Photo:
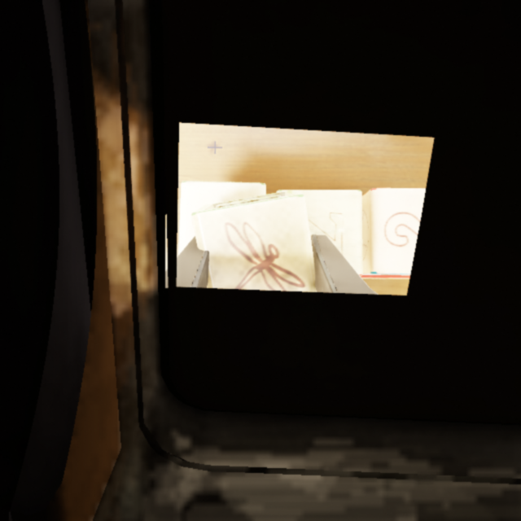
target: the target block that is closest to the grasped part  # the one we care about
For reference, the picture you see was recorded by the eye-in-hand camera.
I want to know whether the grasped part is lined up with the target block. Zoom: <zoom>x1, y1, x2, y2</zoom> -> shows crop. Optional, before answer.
<zoom>120, 100, 380, 360</zoom>
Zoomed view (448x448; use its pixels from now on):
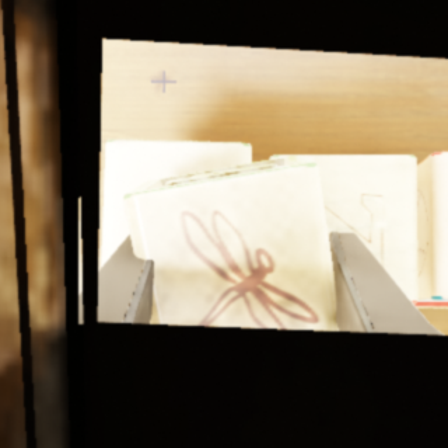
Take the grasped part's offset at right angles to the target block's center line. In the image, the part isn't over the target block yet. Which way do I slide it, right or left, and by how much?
Left, 12 mm
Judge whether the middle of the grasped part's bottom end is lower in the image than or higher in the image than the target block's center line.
Lower
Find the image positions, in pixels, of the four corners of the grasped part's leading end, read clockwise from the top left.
[145, 180], [299, 154], [323, 307], [175, 332]
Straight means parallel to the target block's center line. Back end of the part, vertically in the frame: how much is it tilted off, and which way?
14°, down
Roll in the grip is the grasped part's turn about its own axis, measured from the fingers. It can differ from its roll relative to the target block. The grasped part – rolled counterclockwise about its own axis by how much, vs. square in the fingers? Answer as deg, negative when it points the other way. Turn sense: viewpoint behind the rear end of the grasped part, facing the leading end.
12
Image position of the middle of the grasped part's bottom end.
[236, 245]
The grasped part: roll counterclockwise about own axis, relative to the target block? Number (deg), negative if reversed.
11
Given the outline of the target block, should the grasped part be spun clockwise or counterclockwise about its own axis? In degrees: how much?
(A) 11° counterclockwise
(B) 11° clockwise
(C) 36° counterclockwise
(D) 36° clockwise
B
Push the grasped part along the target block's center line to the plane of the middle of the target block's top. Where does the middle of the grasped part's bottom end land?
[236, 247]
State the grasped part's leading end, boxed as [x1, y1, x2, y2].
[145, 154, 323, 332]
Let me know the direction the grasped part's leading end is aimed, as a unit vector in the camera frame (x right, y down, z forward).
[-0.01, -0.20, 0.98]
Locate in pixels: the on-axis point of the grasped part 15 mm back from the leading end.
[236, 259]
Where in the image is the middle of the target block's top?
[175, 214]
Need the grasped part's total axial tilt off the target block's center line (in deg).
14
